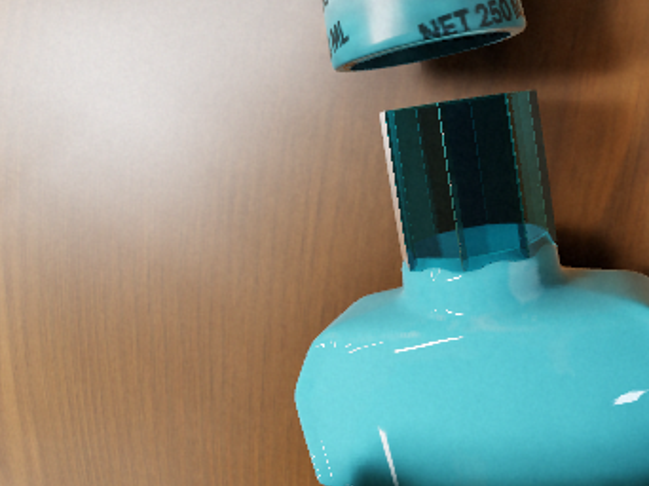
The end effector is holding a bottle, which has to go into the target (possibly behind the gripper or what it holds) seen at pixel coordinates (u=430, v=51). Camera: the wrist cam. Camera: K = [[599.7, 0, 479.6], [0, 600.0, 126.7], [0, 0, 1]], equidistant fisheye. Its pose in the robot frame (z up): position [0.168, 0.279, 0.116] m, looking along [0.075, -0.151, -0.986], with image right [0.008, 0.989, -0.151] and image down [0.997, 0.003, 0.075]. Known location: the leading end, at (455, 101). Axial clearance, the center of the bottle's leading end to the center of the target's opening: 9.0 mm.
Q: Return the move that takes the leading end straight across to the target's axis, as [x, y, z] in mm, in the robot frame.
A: [0.4, -1.8, 3.0]
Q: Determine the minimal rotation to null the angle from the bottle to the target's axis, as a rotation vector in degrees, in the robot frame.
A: [0, 1, 4]
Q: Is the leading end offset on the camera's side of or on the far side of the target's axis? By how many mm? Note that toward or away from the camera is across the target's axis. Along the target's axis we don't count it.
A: Hard to tell from this view: probably between 1.0 mm to the far side and 14.0 mm to the far side. A closer look or another angle would help.
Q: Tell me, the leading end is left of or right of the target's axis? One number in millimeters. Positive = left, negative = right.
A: -2.4
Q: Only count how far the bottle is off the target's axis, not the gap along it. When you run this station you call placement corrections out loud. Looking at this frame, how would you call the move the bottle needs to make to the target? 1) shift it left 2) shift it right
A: 1
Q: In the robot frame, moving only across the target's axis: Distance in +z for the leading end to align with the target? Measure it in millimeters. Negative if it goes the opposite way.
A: +3.0
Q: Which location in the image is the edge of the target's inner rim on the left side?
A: (350, 69)
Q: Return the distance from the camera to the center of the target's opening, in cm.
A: 10.0 cm
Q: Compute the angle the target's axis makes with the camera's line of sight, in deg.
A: 84°
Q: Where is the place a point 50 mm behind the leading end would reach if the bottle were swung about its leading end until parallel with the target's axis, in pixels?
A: (516, 369)
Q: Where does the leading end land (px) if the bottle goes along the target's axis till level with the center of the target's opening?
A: (444, 49)
